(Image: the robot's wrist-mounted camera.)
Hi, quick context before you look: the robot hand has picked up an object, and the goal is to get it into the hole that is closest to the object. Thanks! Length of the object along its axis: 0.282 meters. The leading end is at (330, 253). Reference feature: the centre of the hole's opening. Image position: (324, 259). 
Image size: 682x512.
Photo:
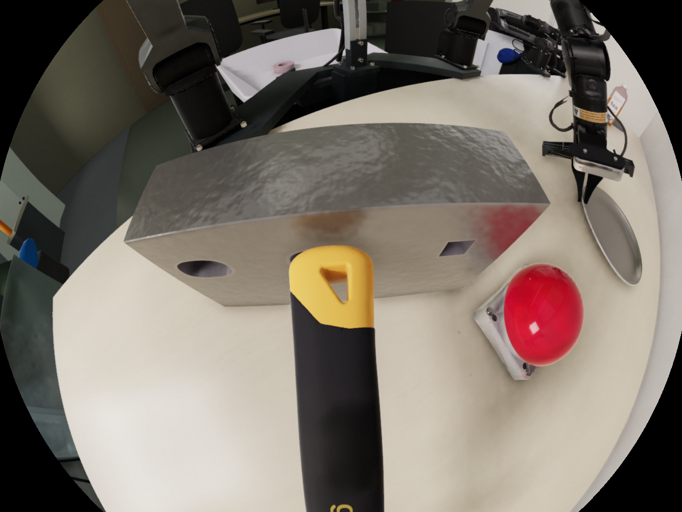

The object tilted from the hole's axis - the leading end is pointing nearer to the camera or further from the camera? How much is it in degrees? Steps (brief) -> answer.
If it were straight, the object would be seen about 63° from end-on
It's seen about 64° from end-on
Its tail end leans 64 - 63 = 1° further from the camera, so its leading end points nearer to the camera
Final answer: Nearer, 1°
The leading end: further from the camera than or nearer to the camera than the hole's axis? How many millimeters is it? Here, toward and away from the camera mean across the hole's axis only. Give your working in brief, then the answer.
Leading end at (330, 253), hole at (324, 259)
Gap along the axis ≈ 6.8 mm
Pushed straight in, it lands at (329, 239)
Its miss has a component of 19.5 px nearer to the camera
Scale that way ≈ 0.94 px/mm
Offset = 19.5 / 0.94 = 20.7 mm
Final answer: Nearer, 20.7 mm
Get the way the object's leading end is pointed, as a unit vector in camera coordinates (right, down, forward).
[-0.07, -0.90, 0.43]
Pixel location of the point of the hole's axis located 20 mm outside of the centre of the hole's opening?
(326, 295)
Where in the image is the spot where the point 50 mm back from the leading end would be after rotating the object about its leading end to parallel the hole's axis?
(336, 370)
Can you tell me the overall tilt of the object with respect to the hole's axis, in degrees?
1°
